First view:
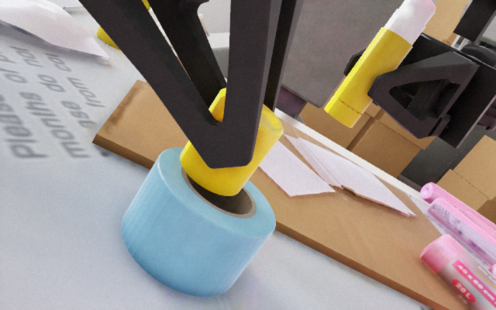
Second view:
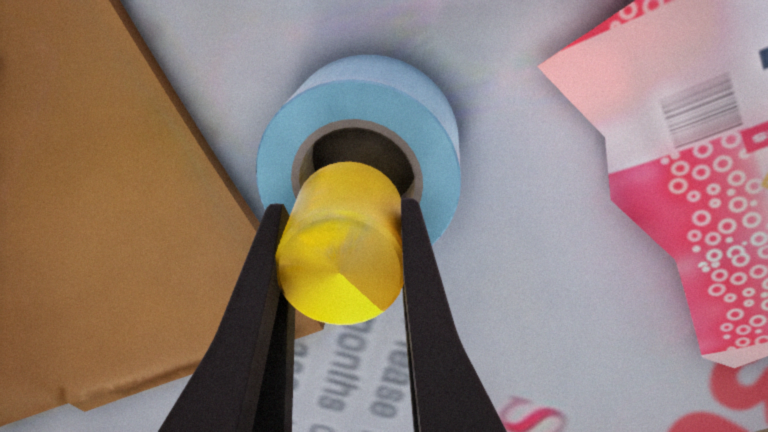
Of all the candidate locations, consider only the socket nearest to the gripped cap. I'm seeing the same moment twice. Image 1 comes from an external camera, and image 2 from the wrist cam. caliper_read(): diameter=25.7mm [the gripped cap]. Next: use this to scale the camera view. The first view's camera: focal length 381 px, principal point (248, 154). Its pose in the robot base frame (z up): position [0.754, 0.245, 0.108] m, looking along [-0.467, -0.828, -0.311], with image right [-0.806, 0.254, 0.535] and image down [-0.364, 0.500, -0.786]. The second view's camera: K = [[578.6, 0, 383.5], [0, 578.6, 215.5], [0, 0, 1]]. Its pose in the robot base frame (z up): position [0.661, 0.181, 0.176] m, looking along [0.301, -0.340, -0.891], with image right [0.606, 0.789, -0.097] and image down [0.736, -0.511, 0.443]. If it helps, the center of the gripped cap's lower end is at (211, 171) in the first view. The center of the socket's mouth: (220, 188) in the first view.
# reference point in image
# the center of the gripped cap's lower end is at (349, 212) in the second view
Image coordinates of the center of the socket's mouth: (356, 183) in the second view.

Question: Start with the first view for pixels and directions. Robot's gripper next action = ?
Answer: Swing the gripped cap's tail end 5° away from the camera, pivoting on its leading end. Shift the gripped cap 6 mm right and 3 mm toward the camera. Then push it straight in.

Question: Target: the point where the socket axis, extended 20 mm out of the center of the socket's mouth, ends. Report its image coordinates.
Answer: (249, 144)

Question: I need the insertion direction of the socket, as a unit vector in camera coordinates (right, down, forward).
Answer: [-0.53, 0.79, 0.31]

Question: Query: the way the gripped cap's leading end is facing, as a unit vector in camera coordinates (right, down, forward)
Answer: [-0.54, 0.74, 0.39]

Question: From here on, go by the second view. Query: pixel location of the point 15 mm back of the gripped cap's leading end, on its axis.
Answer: (344, 240)

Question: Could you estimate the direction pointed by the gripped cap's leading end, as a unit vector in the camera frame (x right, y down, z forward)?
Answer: [0.01, -0.41, 0.91]

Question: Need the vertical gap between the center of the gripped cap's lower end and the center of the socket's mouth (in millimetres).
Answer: 3 mm

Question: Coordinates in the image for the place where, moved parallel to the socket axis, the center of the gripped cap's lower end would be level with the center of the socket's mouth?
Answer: (350, 207)

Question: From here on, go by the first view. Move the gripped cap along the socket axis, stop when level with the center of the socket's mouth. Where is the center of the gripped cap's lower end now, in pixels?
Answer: (207, 176)

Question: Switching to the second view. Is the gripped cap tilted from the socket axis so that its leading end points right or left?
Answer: left

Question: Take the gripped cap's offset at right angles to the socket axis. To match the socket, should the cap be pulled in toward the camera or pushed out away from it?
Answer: Pulled in

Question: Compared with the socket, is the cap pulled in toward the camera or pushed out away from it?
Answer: Pushed out
